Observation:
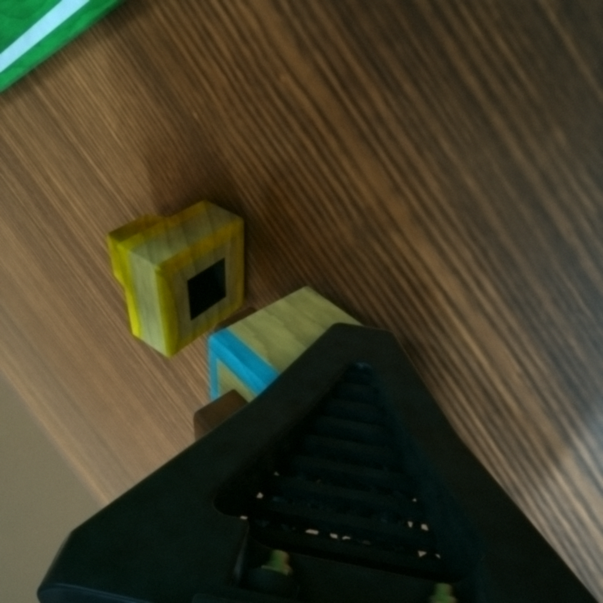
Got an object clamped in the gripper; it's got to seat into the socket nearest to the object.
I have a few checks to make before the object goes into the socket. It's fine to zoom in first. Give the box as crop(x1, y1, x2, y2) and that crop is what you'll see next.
crop(140, 220, 310, 390)
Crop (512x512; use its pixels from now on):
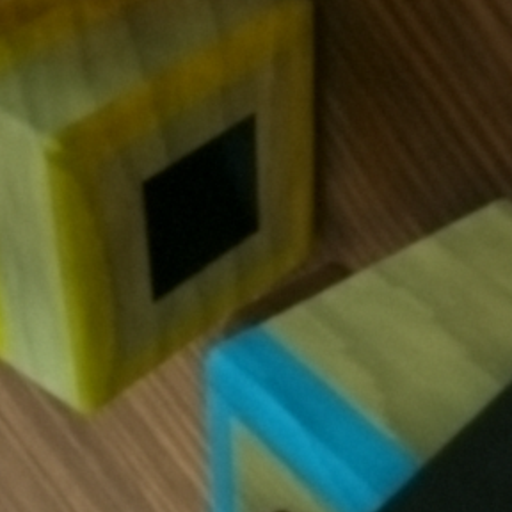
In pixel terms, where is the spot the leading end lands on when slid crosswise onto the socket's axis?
(289, 257)
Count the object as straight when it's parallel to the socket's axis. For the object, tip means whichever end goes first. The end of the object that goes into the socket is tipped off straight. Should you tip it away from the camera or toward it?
toward
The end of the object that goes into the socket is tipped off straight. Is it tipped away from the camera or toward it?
away
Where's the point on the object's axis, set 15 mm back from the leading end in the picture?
(384, 426)
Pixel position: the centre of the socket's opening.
(204, 208)
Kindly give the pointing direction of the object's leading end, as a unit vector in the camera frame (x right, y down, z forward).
[-0.68, -0.50, 0.53]
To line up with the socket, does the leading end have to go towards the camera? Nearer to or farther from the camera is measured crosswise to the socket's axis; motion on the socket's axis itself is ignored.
Yes
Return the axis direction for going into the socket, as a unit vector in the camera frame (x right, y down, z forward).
[-0.80, -0.43, 0.43]
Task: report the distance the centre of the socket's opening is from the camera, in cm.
14.9 cm
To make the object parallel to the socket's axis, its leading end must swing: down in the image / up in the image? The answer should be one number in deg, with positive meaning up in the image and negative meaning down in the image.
-8
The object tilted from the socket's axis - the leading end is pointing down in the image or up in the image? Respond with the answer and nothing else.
Up
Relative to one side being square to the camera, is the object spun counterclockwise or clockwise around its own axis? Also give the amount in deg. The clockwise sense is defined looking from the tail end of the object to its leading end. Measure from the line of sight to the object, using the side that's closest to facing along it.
Clockwise, 33°
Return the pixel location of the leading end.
(276, 332)
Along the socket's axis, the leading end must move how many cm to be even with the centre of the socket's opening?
1.03 cm
